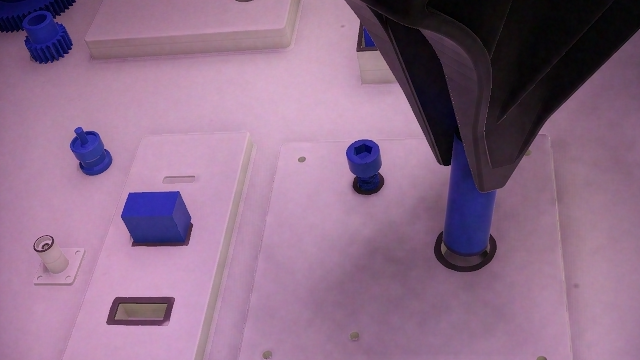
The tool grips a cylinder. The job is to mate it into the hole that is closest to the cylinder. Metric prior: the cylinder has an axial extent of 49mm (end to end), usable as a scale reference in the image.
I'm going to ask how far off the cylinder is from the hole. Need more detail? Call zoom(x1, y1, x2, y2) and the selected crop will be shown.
zoom(390, 170, 540, 320)
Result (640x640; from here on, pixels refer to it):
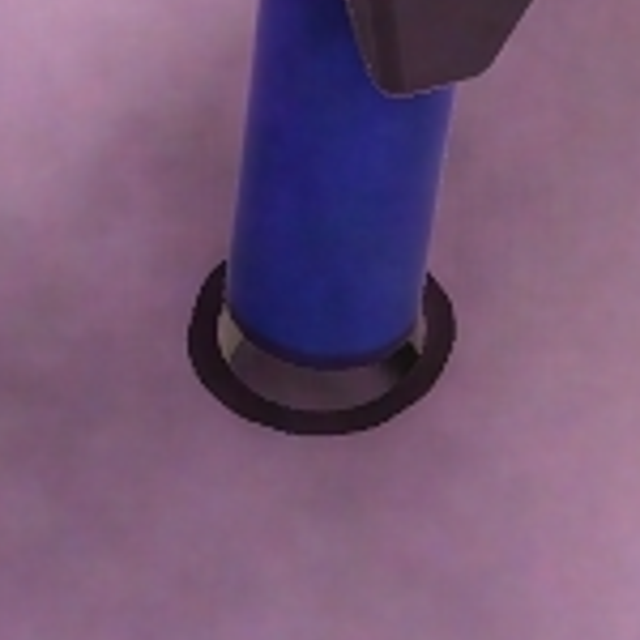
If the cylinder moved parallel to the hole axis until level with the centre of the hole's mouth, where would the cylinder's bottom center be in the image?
(322, 329)
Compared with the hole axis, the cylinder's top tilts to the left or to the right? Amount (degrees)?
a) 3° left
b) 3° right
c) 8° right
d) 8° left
c
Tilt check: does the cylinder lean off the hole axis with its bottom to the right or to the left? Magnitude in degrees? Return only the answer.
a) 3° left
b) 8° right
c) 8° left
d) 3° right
c
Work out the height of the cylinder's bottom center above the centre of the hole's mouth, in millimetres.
3.6
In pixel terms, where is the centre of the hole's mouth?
(321, 327)
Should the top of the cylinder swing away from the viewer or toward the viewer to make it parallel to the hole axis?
Toward
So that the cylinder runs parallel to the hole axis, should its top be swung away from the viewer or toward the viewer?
Toward
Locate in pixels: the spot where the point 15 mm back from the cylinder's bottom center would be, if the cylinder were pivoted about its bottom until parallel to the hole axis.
(314, 190)
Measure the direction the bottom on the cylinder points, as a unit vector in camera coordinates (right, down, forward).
[0.02, 0.75, 0.66]
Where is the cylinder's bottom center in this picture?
(321, 303)
